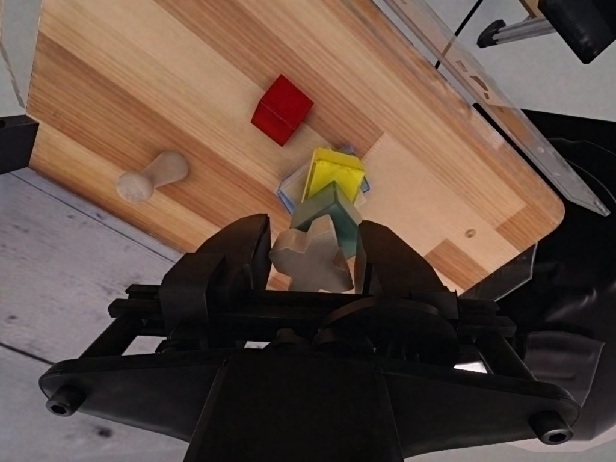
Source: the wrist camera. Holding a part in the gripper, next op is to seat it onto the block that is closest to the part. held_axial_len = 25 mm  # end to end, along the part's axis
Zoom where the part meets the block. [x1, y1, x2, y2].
[190, 130, 400, 340]
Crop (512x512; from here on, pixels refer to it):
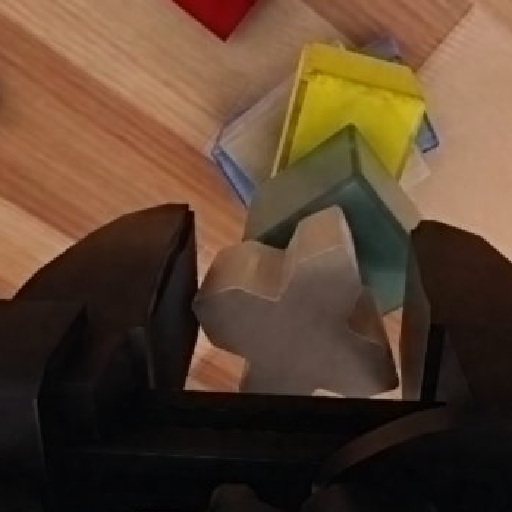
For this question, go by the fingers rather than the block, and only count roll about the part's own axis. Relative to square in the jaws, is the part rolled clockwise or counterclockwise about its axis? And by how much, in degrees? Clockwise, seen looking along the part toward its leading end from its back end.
24 deg counterclockwise
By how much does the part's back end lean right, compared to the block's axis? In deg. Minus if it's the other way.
0
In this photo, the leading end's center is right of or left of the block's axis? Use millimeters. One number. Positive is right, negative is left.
-7.6
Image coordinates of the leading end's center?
[301, 287]
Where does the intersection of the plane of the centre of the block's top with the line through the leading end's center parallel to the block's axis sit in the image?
[301, 269]
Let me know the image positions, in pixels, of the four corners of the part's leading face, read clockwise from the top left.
[213, 252], [339, 203], [386, 321], [265, 364]
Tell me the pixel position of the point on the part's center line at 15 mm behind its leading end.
[299, 319]
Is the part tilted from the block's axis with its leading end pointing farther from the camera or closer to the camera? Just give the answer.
Farther
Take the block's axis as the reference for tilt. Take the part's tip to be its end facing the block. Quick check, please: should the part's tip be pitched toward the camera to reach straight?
Yes
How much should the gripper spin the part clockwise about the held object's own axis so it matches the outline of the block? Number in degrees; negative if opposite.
-15
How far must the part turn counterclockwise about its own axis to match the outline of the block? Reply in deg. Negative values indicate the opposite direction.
+15
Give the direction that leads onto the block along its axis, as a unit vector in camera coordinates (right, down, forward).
[0.04, -0.50, 0.87]
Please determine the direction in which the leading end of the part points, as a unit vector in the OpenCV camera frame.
[0.04, -0.29, 0.96]
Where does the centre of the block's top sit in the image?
[341, 270]
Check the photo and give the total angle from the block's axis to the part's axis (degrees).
13
